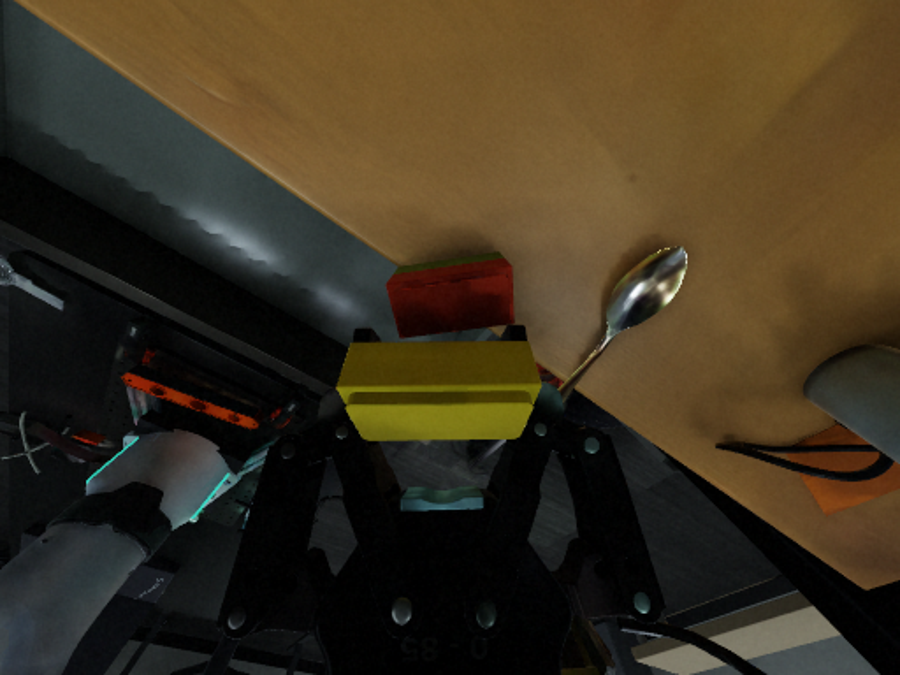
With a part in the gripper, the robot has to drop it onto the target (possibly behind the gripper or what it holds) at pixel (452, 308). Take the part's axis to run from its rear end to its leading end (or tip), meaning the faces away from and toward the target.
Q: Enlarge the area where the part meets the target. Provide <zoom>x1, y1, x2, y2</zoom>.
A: <zoom>310, 220, 570, 480</zoom>
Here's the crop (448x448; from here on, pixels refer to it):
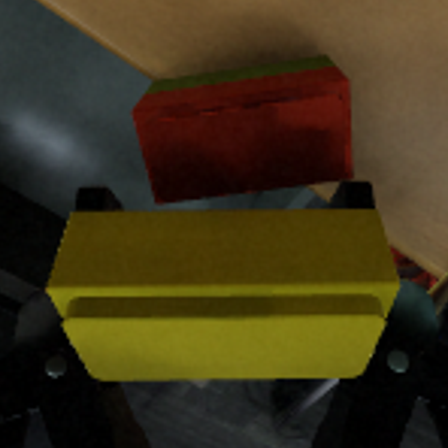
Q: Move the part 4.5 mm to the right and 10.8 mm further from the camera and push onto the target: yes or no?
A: No. That move goes the wrong way. Swing the part's rear end 19 degrees nearer to the camera, pivoting on its leading end. Turn it 8 degrees anticlockwise, as seen from its rear end. Shift the part 4.5 mm to the right and 10.8 mm nearer to the camera. Then slide it straight on.
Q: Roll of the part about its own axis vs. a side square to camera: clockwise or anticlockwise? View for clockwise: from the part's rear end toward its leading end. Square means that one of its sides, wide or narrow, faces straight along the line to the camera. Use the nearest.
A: Anticlockwise
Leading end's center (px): (227, 254)
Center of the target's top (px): (246, 152)
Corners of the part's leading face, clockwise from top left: (70, 209), (379, 207), (352, 290), (104, 293)
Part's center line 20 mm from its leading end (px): (226, 334)
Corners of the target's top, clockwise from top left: (137, 122), (344, 92), (348, 180), (158, 205)
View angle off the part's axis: 53 degrees
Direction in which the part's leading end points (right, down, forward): [-0.01, -0.73, 0.69]
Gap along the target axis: 37.6 mm
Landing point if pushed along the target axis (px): (230, 185)
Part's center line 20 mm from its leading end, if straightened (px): (224, 313)
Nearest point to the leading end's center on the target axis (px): (247, 214)
